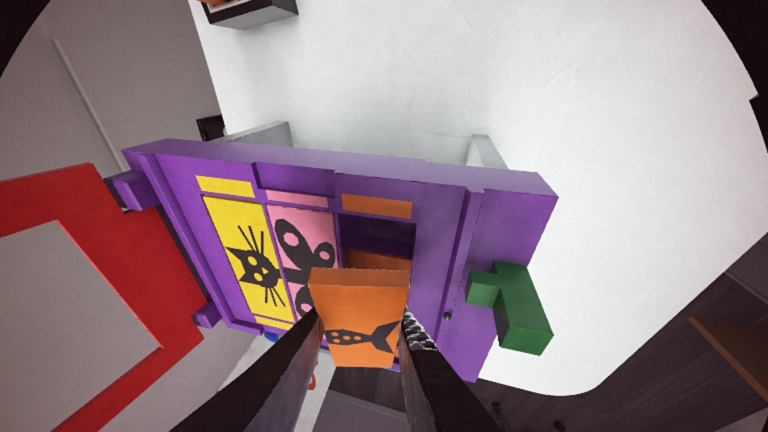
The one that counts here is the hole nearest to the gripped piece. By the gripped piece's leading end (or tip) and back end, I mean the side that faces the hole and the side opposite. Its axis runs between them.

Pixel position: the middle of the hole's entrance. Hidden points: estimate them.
(375, 292)
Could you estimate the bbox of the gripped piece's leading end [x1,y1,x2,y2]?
[311, 266, 408, 354]
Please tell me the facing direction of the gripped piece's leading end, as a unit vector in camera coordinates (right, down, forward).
[0.01, -0.69, 0.73]
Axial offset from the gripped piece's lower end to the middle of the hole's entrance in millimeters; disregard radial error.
17.1 mm
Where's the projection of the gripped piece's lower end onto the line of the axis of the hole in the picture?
(366, 320)
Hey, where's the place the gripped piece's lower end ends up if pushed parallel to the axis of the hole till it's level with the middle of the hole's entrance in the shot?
(372, 295)
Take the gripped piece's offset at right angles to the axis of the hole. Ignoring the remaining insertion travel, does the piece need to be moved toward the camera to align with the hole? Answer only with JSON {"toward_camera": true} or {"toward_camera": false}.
{"toward_camera": true}
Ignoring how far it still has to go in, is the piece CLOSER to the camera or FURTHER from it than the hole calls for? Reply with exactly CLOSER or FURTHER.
FURTHER
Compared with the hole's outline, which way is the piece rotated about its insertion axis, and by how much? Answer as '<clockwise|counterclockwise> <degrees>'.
clockwise 3
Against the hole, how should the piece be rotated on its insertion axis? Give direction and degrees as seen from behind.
Anticlockwise 3°
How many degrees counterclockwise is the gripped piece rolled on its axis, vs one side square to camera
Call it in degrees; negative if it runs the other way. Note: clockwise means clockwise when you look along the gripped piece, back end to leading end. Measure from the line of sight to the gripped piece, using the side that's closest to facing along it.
+3
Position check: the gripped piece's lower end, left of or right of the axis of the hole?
Left
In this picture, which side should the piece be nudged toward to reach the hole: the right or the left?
It should be nudged toward the right.
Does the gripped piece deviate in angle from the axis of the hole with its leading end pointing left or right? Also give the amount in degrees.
14° left
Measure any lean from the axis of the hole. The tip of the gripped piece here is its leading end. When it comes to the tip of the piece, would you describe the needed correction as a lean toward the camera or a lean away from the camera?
Away
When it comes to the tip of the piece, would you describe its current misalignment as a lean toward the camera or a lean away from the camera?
Toward
